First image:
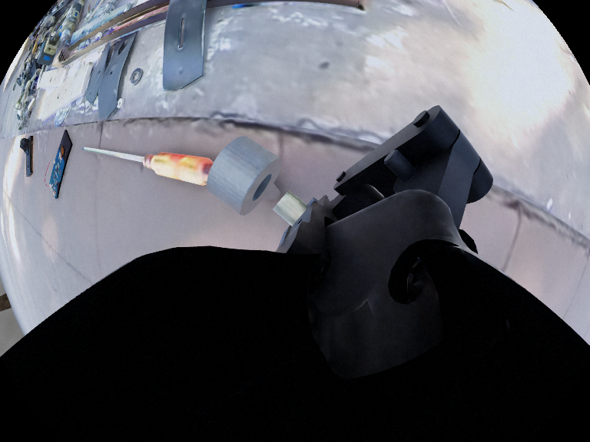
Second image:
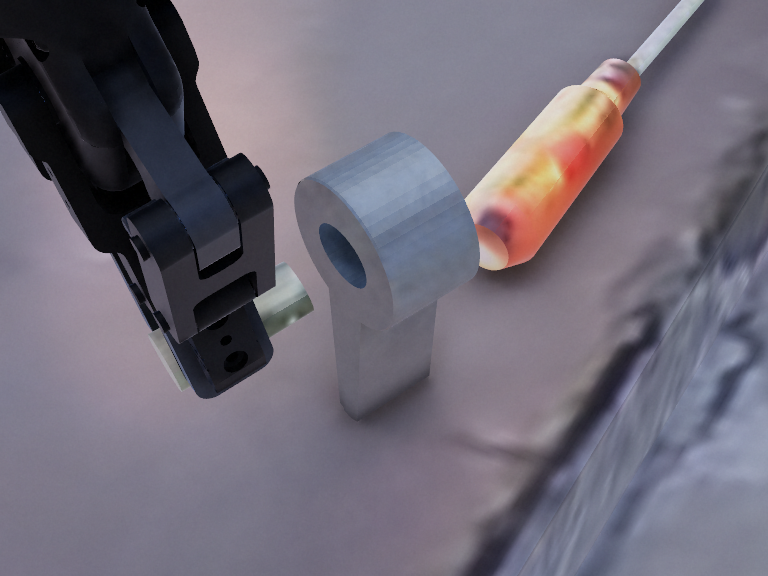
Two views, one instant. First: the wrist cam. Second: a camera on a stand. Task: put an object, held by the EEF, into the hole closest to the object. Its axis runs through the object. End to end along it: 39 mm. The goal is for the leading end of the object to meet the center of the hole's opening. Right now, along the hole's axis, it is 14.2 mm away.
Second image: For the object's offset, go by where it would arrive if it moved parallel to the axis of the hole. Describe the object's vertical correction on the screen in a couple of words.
Move it up

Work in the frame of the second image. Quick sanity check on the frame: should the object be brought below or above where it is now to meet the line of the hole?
Above

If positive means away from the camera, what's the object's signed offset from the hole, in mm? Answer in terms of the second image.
+1.4 mm

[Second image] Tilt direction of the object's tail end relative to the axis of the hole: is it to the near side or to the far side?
far side

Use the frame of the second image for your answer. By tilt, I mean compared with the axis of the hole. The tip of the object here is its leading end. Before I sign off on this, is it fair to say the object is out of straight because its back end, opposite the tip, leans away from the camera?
Yes

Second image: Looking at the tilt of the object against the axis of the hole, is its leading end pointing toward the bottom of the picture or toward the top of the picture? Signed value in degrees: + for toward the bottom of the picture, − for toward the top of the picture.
0
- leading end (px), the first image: x=280, y=199
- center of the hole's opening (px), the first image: x=262, y=187
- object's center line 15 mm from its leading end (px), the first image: x=298, y=214
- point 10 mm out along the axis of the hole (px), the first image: x=274, y=196
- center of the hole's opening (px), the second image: x=342, y=255
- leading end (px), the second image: x=298, y=286
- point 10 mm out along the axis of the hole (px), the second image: x=310, y=273
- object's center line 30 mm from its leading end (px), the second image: x=195, y=344
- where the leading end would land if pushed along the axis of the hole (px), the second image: x=343, y=260
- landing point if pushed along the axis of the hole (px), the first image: x=262, y=187
